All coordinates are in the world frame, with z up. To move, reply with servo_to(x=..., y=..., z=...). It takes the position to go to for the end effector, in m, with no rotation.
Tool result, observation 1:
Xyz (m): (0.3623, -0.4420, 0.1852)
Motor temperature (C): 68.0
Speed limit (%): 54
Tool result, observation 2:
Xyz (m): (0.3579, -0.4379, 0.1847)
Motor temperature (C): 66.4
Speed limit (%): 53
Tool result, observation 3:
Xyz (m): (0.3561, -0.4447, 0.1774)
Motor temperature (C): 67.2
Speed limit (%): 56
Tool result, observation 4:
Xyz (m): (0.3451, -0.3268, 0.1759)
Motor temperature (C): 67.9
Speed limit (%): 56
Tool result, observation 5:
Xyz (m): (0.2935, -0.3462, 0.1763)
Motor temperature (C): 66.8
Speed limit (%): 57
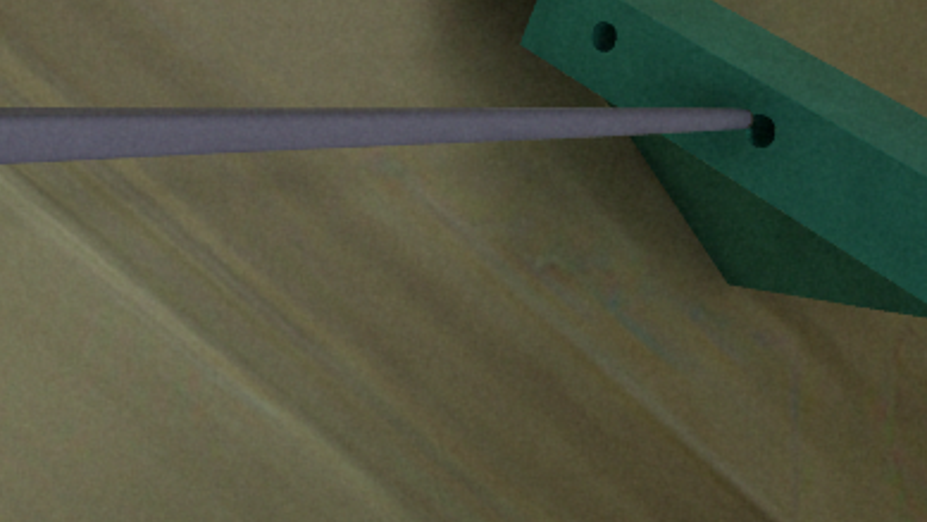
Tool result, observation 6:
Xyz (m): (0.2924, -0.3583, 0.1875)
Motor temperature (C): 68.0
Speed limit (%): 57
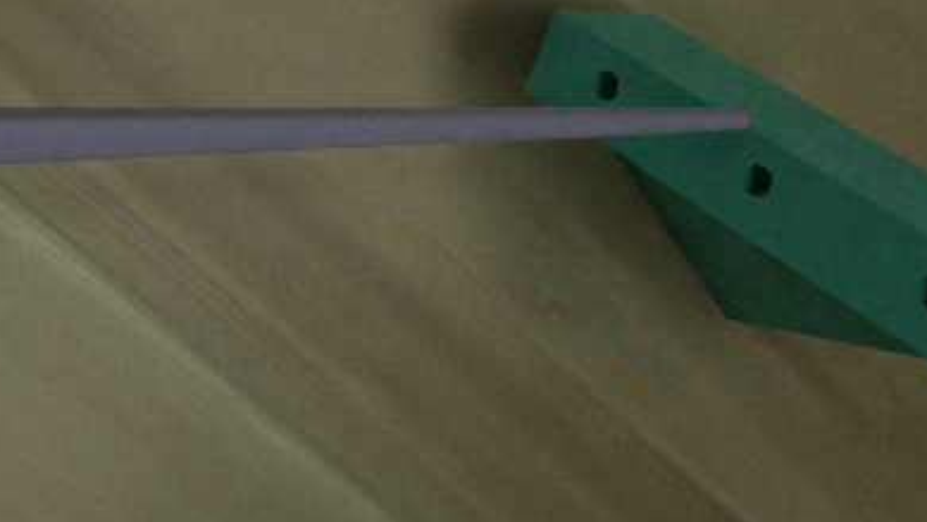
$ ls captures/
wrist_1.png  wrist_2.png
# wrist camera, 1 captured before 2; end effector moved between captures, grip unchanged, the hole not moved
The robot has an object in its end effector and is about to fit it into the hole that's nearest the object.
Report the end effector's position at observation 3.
(0.3561, -0.4447, 0.1774)
